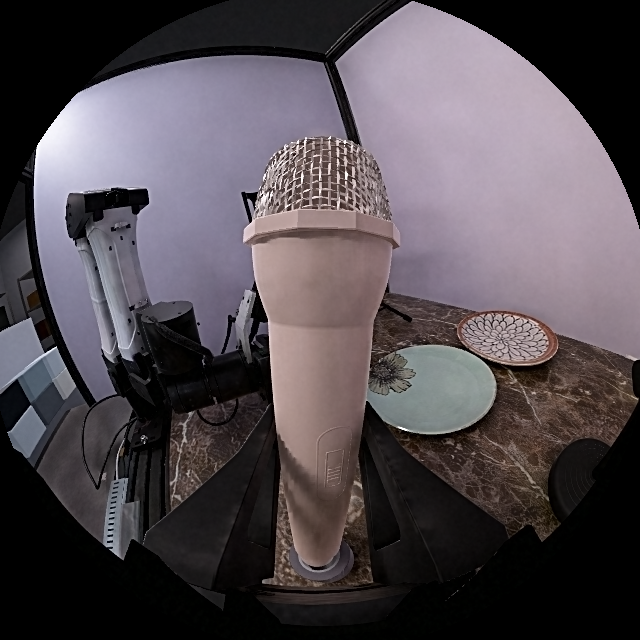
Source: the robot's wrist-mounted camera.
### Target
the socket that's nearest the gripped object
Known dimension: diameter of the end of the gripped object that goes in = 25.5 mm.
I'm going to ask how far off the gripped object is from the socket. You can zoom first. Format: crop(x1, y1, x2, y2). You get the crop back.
crop(230, 490, 350, 610)
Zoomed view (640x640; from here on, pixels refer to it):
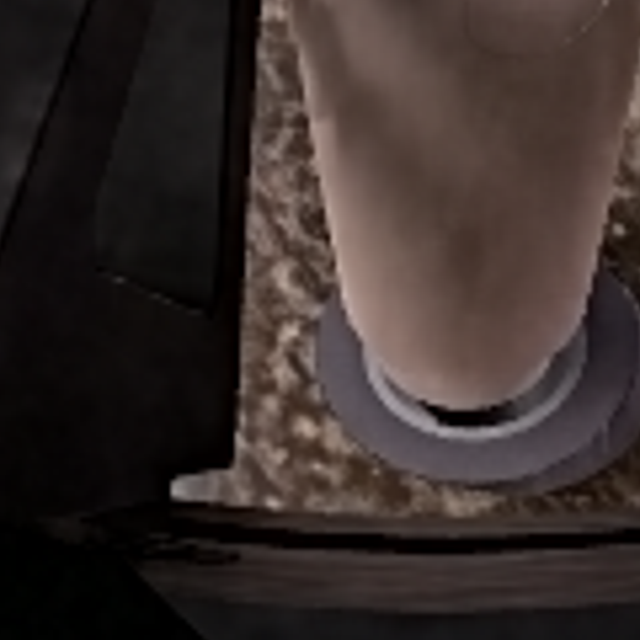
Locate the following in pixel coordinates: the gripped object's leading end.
[463, 339]
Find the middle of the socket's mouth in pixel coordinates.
[473, 345]
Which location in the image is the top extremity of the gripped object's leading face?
[464, 270]
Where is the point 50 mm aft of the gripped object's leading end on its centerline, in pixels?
[466, 193]
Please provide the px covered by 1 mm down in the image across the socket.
5.8
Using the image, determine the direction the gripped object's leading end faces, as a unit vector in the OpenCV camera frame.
[-0.01, 0.99, 0.16]
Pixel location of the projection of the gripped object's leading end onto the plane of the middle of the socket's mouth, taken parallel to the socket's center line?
[473, 346]
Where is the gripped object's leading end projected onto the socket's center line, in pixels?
[463, 338]
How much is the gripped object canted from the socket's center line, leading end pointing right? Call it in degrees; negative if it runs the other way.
-12
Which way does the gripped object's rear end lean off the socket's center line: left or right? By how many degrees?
right, 12°
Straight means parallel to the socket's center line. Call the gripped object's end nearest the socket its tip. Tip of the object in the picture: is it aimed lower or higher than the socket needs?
lower
